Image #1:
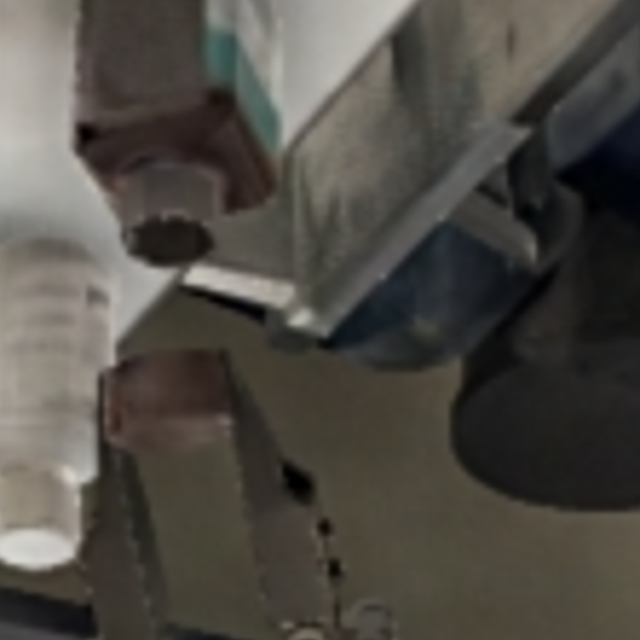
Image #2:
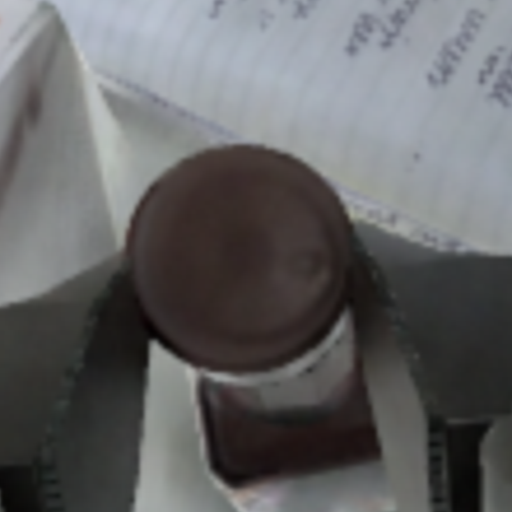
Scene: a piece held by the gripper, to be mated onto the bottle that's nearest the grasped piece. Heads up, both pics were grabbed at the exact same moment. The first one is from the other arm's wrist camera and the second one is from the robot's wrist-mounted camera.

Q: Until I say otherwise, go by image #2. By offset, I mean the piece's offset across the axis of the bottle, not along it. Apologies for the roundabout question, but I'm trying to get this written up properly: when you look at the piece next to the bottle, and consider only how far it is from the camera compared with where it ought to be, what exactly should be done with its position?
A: Move it farther from the camera
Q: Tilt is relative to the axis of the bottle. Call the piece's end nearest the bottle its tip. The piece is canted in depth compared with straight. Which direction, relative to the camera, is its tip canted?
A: Away from the camera
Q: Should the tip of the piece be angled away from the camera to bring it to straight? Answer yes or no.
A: no
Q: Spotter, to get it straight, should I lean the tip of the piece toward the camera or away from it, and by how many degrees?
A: Toward the camera, 15°
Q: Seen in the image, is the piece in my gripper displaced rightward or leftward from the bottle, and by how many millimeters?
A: Leftward, 3.1 mm
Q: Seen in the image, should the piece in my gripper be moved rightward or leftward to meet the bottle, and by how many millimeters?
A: Rightward, 3.1 mm
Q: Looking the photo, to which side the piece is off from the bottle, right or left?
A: Left
